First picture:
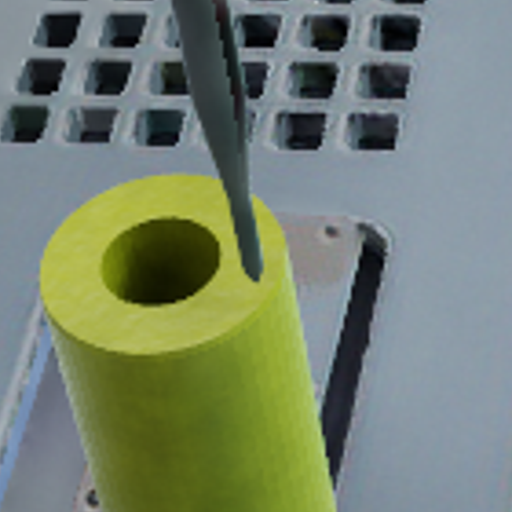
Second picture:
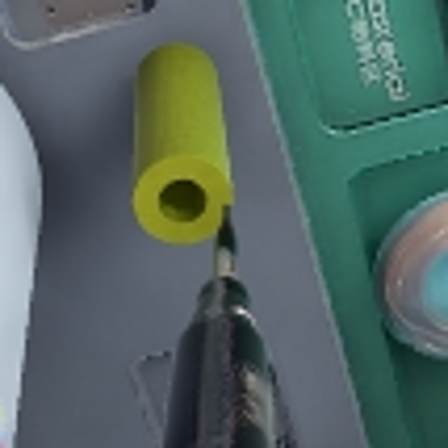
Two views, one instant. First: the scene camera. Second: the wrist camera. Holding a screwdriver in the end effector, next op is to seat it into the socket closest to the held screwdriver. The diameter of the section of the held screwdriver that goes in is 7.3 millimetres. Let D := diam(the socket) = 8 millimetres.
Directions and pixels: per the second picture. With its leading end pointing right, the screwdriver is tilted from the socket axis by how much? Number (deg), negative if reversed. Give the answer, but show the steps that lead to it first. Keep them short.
Leading end at (227, 204)
50 mm back along its center line: (221, 349)
If it were straight, that would be at (248, 383)
The difference has a component of 24.2 px left
At about 7.82 px/mm, that's 24.2 / 7.82 = 3.1 mm
Its tail end leans asin(3.1 / 50) = 4° that way, so its leading end points right
Final answer: 4
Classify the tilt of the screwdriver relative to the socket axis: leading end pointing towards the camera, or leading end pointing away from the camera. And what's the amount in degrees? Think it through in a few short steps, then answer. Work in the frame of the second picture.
Leading end at (227, 204)
50 mm back along its center line: (221, 349)
If it were straight, that would be at (248, 383)
The difference has a component of 34.5 px towards the camera
At about 6.4 px/mm, that's 34.5 / 6.4 = 5.4 mm
Its tail end leans asin(5.4 / 50) = 6° that way, so its leading end points away from the camera
Final answer: away, 6°
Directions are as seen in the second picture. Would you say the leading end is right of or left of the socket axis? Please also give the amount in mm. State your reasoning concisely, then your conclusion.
Leading end at (227, 204), socket at (182, 201)
Gap along the axis ≈ 0.9 mm
Pushed straight in, it lands at (227, 201)
Its miss has a component of 44.3 px right
Scale that way ≈ 6.15 px/mm
Offset = 44.3 / 6.15 = 7.2 mm
Final answer: right, 7.2 mm
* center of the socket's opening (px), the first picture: (160, 261)
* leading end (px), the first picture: (256, 281)
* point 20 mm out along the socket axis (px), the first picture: (106, 32)
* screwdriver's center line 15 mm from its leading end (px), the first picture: (218, 91)
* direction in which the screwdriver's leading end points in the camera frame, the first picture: [0.22, 0.75, 0.62]
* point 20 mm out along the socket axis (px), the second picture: (186, 263)
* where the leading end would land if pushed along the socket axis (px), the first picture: (258, 290)
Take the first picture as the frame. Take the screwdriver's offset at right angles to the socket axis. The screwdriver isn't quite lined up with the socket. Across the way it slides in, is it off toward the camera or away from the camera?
toward
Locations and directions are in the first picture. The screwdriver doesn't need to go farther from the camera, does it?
Yes, it does.
